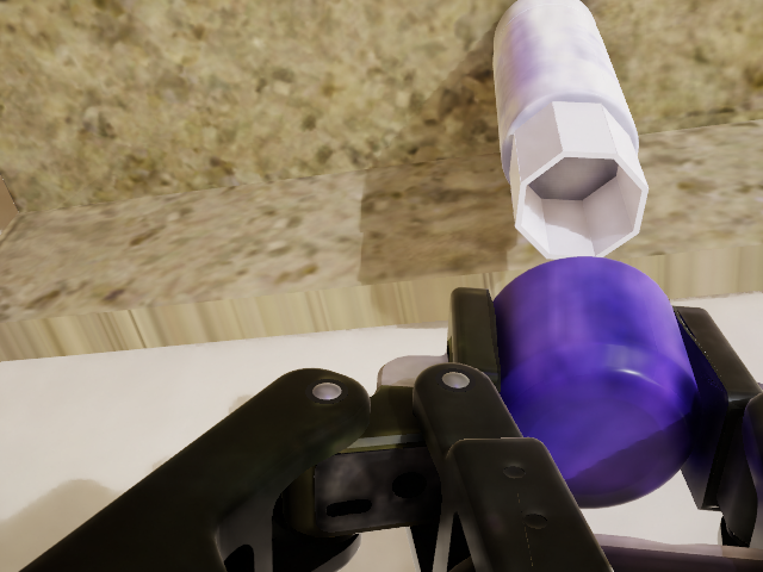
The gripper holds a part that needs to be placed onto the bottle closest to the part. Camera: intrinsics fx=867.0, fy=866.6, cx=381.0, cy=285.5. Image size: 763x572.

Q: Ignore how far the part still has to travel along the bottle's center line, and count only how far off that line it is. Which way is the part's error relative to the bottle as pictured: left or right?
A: Left
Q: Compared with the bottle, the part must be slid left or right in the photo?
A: Right
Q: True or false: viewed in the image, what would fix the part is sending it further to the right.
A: True
